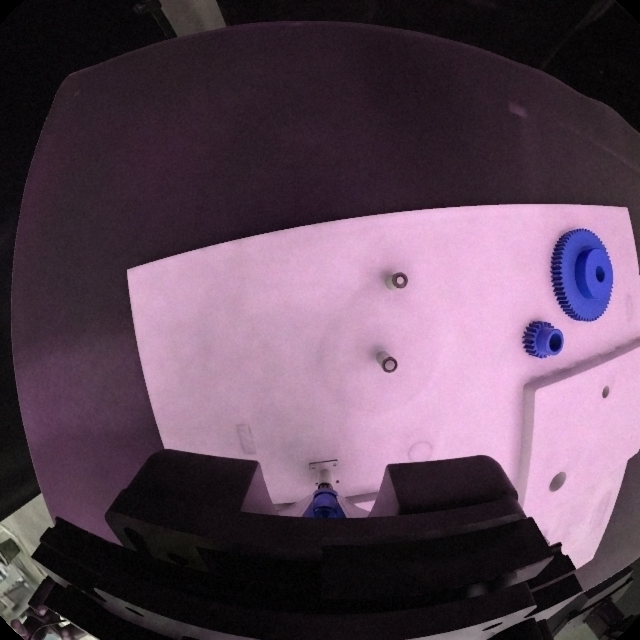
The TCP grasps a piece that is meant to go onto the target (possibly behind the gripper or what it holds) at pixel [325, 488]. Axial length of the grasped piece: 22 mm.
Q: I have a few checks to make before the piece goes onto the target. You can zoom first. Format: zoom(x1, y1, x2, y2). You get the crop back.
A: zoom(280, 440, 380, 540)
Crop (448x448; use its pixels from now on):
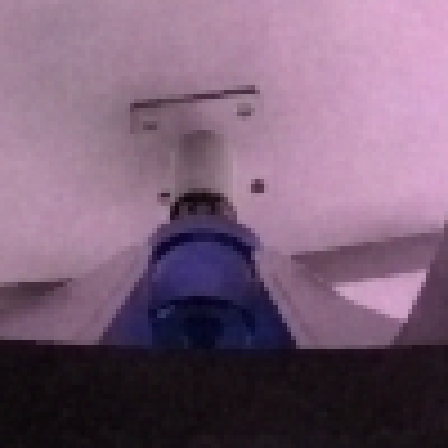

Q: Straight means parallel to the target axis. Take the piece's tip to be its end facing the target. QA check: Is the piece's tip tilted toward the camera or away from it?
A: The tip is tilted 4° toward the camera.

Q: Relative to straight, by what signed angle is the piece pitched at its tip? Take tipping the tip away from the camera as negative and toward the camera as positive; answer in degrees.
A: +4°

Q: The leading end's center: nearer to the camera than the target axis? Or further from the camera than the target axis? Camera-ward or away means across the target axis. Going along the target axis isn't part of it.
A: further

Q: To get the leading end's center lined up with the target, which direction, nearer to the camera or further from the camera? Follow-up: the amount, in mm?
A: nearer, 2 mm
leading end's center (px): [203, 255]
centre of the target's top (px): [202, 219]
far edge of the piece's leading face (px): [202, 298]
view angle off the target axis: 36°
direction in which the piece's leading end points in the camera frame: [0.04, -0.13, 0.99]
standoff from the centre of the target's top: 5 mm
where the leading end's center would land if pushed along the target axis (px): [204, 233]
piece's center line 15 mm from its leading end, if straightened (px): [202, 333]
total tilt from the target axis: 4°
